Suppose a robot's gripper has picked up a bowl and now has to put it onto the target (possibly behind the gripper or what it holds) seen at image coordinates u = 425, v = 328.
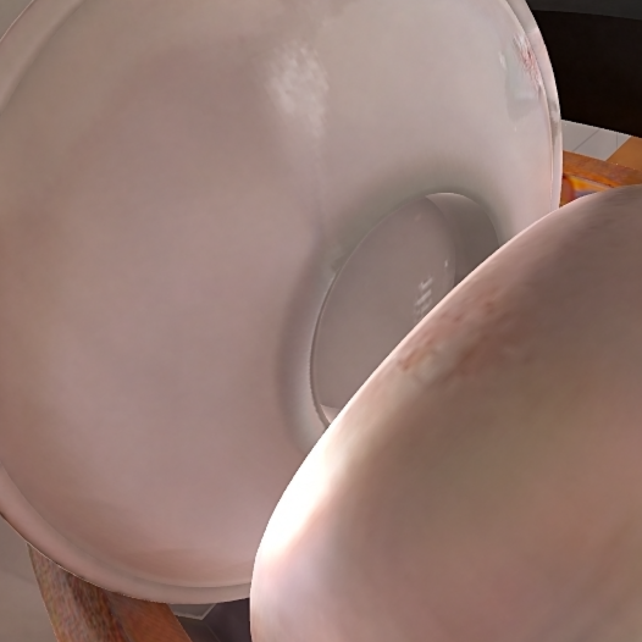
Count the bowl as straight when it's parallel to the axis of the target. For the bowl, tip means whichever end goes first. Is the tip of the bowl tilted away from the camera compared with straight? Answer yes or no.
no

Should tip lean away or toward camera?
away

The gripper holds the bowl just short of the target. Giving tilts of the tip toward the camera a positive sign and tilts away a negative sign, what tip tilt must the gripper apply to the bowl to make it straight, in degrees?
-20°

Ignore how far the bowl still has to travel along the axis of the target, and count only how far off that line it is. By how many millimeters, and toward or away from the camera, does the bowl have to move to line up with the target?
32.3 mm away from the camera.

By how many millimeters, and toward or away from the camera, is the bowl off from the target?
32.3 mm toward the camera.

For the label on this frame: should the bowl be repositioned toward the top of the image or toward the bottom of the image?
Top

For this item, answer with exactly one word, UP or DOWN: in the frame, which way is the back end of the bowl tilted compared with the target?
DOWN
